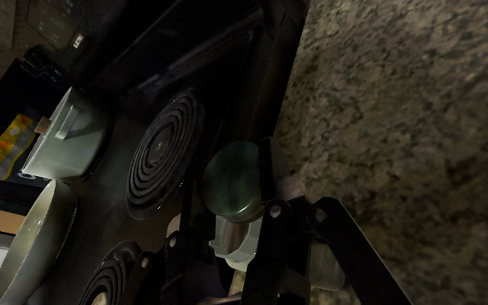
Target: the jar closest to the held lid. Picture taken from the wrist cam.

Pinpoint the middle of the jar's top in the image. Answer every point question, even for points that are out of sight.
[228, 224]
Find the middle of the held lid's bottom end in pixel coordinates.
[246, 186]
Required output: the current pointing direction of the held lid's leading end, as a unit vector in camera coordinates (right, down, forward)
[0.54, 0.43, 0.72]
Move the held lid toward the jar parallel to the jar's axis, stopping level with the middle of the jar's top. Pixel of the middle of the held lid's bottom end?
[253, 189]
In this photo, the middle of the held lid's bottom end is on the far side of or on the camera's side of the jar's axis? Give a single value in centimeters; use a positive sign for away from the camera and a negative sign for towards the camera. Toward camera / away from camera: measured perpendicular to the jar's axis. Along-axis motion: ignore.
-0.9
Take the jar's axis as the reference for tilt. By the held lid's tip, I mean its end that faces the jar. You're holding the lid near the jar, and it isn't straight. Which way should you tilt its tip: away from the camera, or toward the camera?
toward
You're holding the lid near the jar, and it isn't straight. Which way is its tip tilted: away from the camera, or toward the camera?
away
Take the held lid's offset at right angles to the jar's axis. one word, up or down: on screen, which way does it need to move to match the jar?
down
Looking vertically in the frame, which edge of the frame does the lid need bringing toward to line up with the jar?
The bottom edge
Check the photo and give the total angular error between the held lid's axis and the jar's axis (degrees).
11.7°
